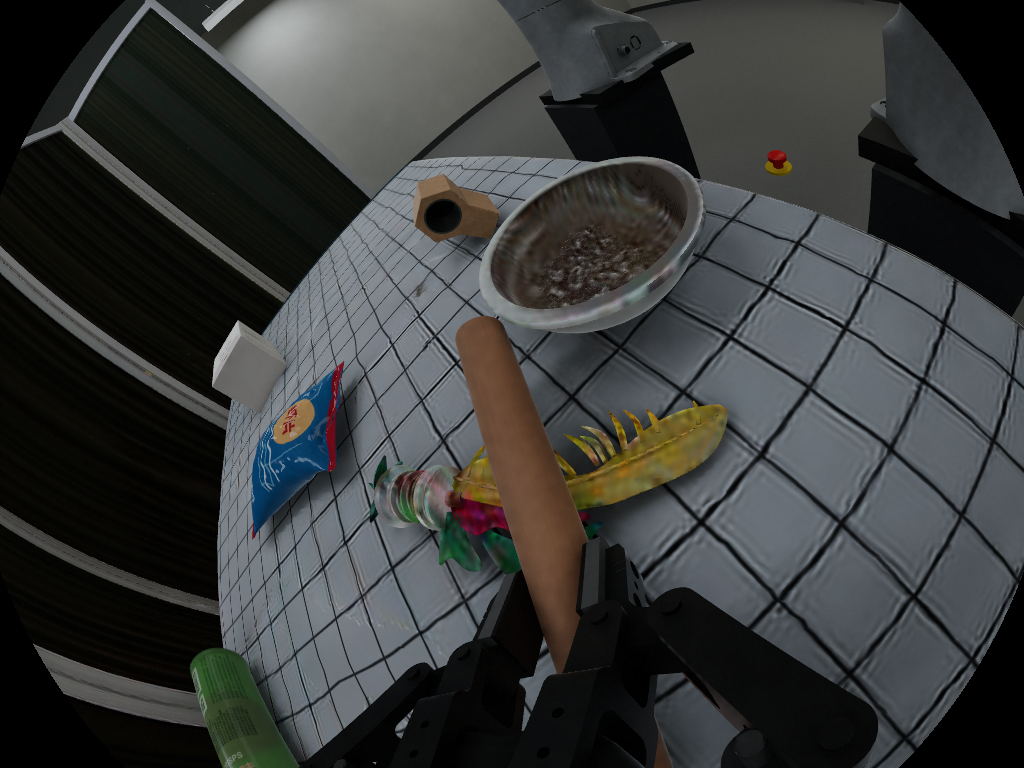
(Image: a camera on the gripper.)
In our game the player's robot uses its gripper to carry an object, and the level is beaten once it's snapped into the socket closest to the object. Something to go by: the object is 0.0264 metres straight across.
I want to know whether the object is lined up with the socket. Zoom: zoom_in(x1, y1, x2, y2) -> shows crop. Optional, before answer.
zoom_in(260, 120, 680, 540)
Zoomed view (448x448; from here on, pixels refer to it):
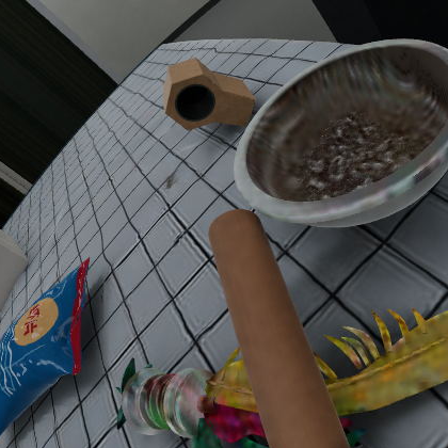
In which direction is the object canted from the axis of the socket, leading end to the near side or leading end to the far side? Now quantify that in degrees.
near side, 6.5 degrees
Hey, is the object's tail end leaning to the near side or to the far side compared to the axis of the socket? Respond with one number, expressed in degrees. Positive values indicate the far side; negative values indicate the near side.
6.5
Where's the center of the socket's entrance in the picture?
x=195, y=103
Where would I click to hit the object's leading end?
x=234, y=228
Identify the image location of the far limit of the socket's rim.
x=200, y=118
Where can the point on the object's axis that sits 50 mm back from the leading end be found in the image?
x=262, y=312
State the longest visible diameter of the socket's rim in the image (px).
37 px
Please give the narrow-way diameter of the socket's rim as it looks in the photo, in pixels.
33 px
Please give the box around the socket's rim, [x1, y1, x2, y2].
[176, 86, 213, 119]
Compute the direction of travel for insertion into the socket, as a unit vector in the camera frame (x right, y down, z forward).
[-0.26, -0.70, 0.67]
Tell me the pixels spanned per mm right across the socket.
1.2
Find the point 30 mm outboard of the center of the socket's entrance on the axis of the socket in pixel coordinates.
x=199, y=115
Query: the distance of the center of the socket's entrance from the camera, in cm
35.1 cm
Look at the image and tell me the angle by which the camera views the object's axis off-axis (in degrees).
46.0 degrees
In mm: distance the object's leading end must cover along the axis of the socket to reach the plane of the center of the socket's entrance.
Hard to tell from this far: probably 148 to 184 mm. A closer look would help.
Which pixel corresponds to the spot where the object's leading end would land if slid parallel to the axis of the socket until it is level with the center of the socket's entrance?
x=194, y=103
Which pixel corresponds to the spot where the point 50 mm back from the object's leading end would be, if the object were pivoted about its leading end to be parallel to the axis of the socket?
x=259, y=305
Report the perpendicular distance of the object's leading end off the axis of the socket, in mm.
0.5 mm
